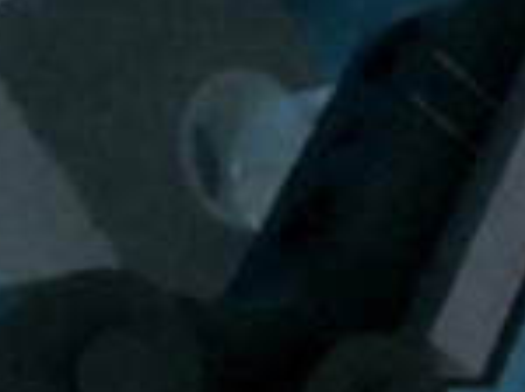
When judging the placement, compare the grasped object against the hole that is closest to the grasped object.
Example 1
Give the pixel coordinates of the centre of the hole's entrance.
(250, 149)
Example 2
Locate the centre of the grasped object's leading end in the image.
(297, 172)
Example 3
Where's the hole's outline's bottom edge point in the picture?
(266, 221)
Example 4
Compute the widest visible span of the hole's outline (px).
148
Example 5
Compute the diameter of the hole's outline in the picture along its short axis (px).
118
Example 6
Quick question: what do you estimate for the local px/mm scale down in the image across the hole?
7.0
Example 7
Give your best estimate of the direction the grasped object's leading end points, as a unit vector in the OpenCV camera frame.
[-0.46, 0.01, 0.89]
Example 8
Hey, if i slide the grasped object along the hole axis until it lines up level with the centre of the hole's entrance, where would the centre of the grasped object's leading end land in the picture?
(218, 190)
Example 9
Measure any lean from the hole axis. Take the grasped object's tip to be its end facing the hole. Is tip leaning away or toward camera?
away
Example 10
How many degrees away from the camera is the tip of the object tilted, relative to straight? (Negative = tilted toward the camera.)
10°
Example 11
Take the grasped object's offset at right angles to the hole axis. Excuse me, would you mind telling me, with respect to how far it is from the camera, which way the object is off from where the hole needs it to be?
Too near the camera
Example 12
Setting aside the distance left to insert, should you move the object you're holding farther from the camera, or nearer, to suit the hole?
Farther
